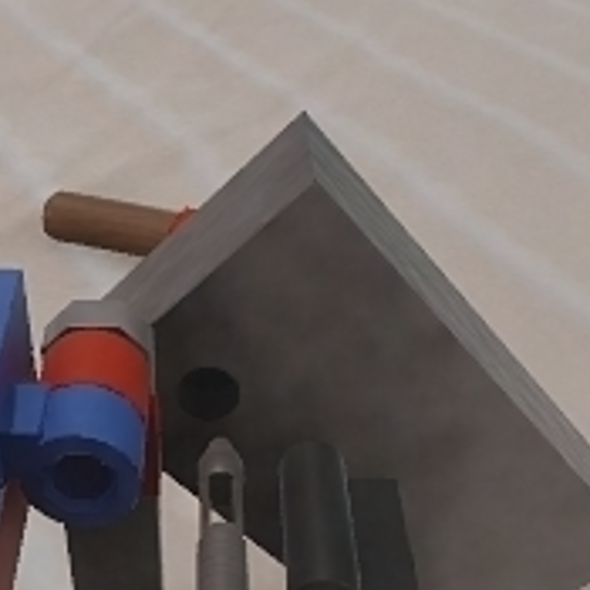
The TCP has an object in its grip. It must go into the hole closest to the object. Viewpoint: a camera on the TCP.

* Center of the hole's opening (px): (208, 394)
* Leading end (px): (220, 445)
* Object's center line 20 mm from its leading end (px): (221, 515)
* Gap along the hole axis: 16.4 mm
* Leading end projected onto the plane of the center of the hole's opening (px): (220, 392)
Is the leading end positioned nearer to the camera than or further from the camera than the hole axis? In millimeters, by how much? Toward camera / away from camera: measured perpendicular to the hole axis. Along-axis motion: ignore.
0.6 mm nearer
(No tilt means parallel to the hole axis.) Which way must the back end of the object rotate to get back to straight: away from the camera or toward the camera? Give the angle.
Away from the camera, 2.4°
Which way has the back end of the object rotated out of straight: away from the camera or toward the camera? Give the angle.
Toward the camera, 2.4°
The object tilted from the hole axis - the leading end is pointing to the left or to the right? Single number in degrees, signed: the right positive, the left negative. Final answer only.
-0.6
